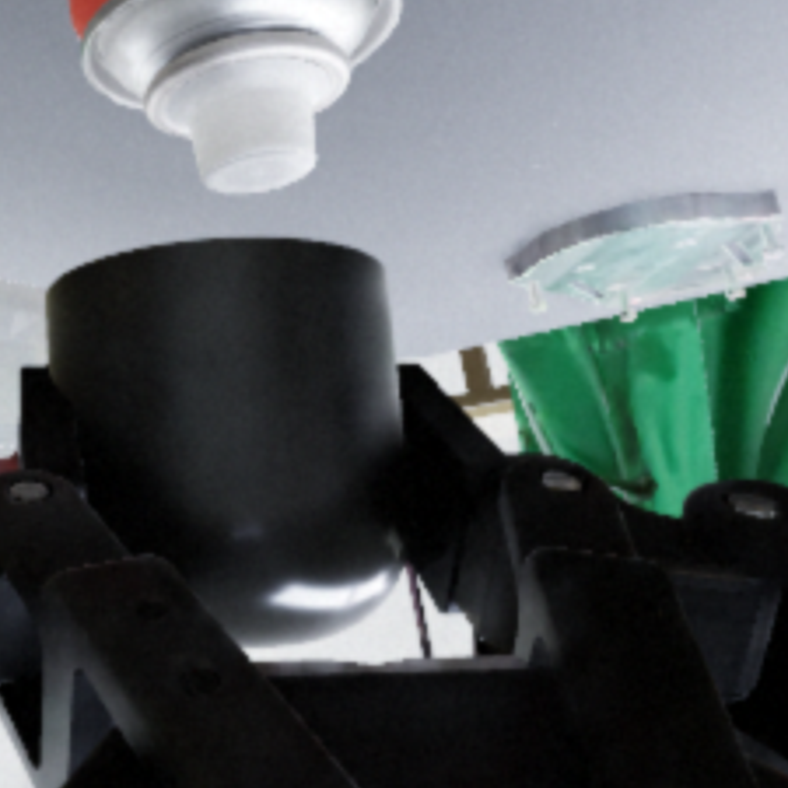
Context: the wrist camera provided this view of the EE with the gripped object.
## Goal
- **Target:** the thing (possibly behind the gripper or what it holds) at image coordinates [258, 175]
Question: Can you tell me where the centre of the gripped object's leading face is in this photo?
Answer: (212,291)
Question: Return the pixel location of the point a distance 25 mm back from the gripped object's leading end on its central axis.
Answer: (222,451)
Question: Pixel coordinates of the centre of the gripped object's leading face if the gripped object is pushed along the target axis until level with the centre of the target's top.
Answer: (197,191)
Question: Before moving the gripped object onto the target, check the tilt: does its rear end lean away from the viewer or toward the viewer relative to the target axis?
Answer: Toward
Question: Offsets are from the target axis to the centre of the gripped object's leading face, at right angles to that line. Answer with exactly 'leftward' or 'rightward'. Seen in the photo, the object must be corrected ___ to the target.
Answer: rightward
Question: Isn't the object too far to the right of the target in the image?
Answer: No
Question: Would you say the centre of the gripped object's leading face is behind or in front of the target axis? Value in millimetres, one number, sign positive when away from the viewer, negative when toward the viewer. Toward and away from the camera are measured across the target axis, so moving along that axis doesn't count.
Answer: 2.8
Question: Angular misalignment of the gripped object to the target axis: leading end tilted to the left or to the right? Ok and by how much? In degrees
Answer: 4° right
